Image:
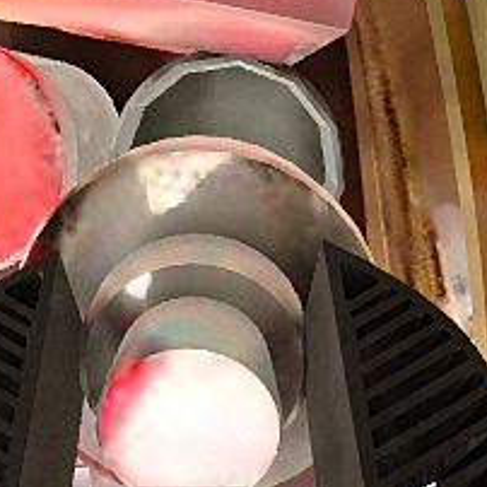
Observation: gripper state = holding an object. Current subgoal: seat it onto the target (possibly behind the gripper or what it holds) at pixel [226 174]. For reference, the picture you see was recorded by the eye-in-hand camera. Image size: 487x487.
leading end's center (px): x=199, y=301
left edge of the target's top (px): x=108, y=173
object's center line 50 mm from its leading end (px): x=189, y=414
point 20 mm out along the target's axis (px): x=225, y=184
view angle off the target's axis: 6°
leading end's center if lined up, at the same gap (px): x=224, y=194
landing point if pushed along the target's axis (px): x=206, y=259
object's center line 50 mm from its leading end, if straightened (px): x=180, y=422

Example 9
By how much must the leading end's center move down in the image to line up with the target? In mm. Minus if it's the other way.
-20.2

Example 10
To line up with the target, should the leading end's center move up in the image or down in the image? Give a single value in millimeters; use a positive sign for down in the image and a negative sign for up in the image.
-20.2

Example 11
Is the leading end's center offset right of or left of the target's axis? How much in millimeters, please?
left, 4.5 mm

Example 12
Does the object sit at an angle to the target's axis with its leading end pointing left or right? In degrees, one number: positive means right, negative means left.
-1
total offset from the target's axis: 20.6 mm
